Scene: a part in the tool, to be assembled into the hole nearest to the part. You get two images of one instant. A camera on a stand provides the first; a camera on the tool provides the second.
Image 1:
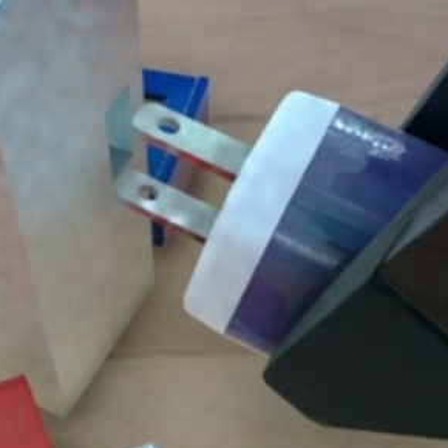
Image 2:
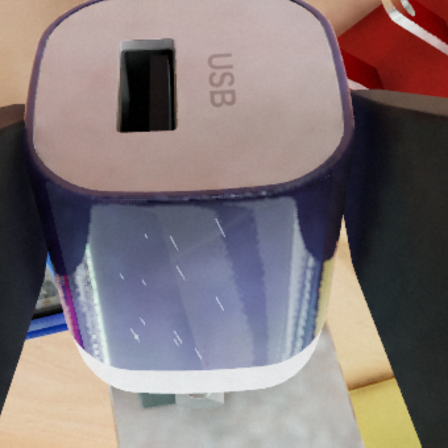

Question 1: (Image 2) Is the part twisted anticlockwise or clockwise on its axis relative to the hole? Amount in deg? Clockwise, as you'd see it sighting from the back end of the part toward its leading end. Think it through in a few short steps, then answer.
Across its leading end, its midline runs from (176, 363) to (221, 362)
Matched to the hole, that would run from (176, 367) to (220, 359)
So it's rolled about 10° clockwise
Answer: 10° clockwise

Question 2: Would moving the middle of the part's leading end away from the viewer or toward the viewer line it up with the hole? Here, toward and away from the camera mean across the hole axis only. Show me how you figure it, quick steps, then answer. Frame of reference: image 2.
Image 2: leading end at (198, 363), hole at (156, 355)
Image 1: leading end at (126, 150), hole at (120, 134)
Let g be the gap along the axis, d the offset away from image 2's camera, and s the offset to the right in image 2
s ≈ 6.1 mm
In image 2 it looks -0.7 mm out along the axis: 0.34 g + 0.94 d - 0.07 s = -0.7
In image 1 it looks 1.5 mm out along the axis: 0.92 g + 0.21 d - 0.33 s = 1.5
Solving: g = 4.2 mm, d = -1.8 mm
Answer: away

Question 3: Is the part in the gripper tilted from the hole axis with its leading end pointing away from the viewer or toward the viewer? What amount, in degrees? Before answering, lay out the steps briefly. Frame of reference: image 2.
Leading end at (198, 363)
50 mm back along its center line: (185, 88)
If it were straight, that would be at (234, 169)
The difference has a component of 81.9 px away from the viewer
At about 9.03 px/mm, that's 81.9 / 9.03 = 9.1 mm
Its back end leans asin(9.1 / 50) = 10° that way, so its leading end points toward the viewer
Answer: 10° toward

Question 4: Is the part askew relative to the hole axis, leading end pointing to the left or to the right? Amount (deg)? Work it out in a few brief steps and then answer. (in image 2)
Leading end at (198, 363)
50 mm back along its center line: (185, 88)
If it were straight, that would be at (234, 169)
The difference has a component of 57.3 px to the left
At about 11.03 px/mm, that's 57.3 / 11.03 = 5.2 mm
Its back end leans asin(5.2 / 50) = 6° that way, so its leading end points to the right
Answer: 6° right
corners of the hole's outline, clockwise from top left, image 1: (129, 81), (134, 153), (112, 184), (104, 112)
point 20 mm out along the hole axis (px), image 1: (245, 178)
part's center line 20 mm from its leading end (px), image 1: (256, 211)
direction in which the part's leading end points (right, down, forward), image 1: [-0.88, -0.45, 0.16]
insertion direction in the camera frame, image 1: [-0.85, -0.39, 0.36]
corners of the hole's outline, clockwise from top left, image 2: (124, 312), (170, 305), (189, 401), (141, 409)
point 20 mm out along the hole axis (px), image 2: (159, 299)
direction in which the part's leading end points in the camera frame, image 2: [0.06, 0.65, 0.76]
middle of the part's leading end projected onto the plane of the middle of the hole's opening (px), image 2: (196, 373)
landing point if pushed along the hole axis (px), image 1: (100, 140)

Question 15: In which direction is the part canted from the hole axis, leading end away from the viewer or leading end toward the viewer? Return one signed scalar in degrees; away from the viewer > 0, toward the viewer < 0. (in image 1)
-11

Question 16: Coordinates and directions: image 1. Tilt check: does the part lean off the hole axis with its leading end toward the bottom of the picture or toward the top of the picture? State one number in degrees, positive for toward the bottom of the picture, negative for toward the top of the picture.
-5

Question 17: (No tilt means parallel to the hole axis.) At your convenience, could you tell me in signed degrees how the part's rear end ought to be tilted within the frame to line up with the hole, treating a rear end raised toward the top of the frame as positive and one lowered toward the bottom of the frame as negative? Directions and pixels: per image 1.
+5°
